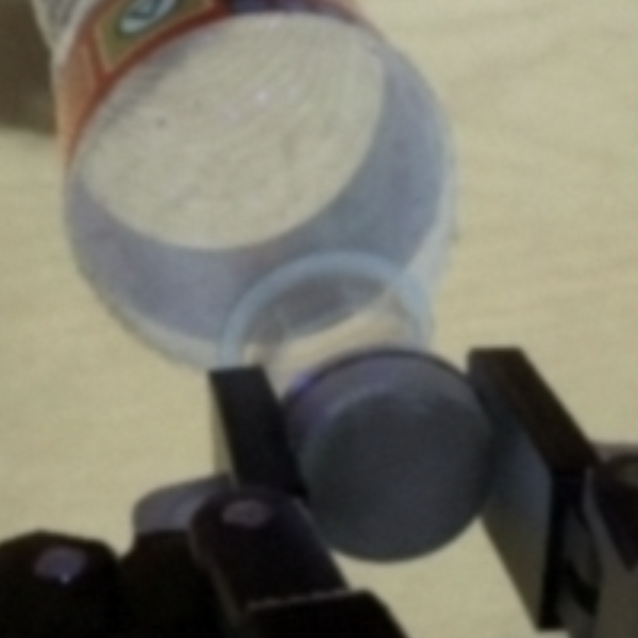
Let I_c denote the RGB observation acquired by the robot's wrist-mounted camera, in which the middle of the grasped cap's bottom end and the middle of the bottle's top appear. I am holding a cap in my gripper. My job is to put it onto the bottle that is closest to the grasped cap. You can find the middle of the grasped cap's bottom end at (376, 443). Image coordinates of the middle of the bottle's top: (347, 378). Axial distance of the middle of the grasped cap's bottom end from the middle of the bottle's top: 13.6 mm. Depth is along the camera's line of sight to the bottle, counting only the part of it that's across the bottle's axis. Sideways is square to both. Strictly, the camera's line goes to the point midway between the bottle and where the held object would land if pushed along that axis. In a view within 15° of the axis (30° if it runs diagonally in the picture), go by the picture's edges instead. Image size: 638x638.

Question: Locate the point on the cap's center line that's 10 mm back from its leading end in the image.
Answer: (391, 476)
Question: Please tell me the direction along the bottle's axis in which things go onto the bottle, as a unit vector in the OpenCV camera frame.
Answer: [-0.13, -0.62, 0.77]
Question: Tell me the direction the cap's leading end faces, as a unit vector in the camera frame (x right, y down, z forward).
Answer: [-0.02, -0.41, 0.91]
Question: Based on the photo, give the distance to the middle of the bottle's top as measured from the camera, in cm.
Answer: 17.5 cm
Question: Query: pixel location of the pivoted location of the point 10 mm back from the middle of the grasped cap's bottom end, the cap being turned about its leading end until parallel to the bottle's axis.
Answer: (397, 493)
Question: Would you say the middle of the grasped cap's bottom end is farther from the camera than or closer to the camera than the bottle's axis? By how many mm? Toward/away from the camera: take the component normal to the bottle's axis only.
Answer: 0.6 mm farther
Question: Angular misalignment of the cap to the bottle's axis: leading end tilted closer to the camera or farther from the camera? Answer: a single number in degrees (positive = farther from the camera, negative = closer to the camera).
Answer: 16
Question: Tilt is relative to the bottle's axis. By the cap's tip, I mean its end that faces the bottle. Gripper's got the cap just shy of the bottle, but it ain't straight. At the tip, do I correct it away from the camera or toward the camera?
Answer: Toward
